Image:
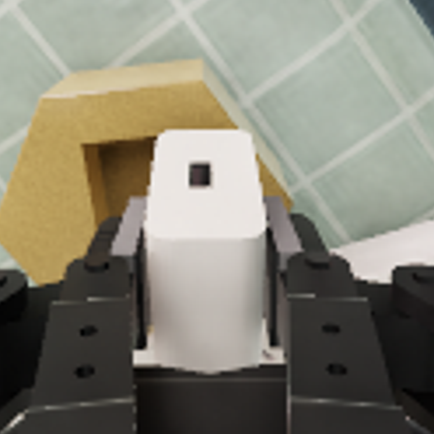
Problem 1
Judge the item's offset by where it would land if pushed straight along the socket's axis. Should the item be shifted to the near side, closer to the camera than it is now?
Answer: No
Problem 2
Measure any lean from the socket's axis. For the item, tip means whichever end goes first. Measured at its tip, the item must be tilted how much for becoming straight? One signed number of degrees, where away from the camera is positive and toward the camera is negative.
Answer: +11°
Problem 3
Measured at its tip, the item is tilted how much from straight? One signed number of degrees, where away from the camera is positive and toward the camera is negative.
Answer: -11°
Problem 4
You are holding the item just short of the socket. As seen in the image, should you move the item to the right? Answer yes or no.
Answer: No
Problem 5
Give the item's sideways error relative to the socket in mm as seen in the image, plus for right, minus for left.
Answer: +19 mm
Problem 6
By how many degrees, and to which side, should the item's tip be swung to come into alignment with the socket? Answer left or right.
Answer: 2 degrees, right
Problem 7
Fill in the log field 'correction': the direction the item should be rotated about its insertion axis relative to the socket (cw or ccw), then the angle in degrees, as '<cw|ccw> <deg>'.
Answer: ccw 5
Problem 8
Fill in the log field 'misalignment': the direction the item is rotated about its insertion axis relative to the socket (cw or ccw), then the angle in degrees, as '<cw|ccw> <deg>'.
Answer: cw 5
